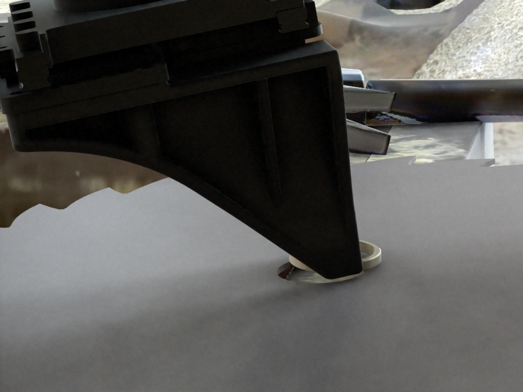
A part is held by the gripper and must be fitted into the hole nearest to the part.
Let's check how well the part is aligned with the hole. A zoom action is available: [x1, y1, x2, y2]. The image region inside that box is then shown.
[250, 160, 440, 350]
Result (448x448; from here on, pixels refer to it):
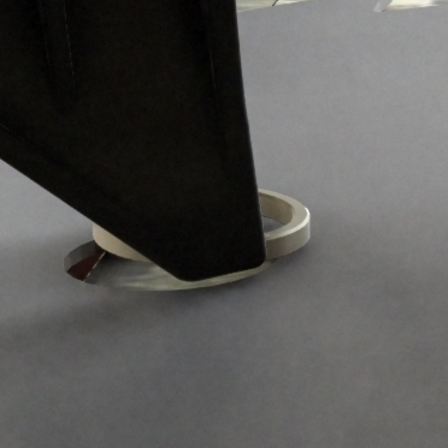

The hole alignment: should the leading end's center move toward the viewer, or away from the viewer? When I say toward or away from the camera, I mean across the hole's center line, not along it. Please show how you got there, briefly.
Leading end at (201, 235), hole at (171, 257)
Gap along the axis ≈ 1.6 mm
Pushed straight in, it lands at (202, 246)
Its miss has a component of 8.6 px away from the viewer
Scale that way ≈ 2.08 px/mm
Offset = 8.6 / 2.08 = 4.1 mm
Final answer: Toward

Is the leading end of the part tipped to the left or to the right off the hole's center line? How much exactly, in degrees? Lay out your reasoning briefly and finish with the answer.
Leading end at (201, 235)
10 mm back along its center line: (201, 167)
If it were straight, that would be at (197, 167)
The difference has a component of 4.0 px to the right
At about 7.16 px/mm, that's 4.0 / 7.16 = 0.6 mm
Its top leans asin(0.6 / 10) = 3° that way, so its leading end points to the left
Final answer: Left, 3 degrees

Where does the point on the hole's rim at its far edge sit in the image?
(170, 225)

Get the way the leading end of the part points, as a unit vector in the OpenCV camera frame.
[0.01, 0.97, 0.25]

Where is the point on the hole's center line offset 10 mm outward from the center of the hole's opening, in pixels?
(167, 188)
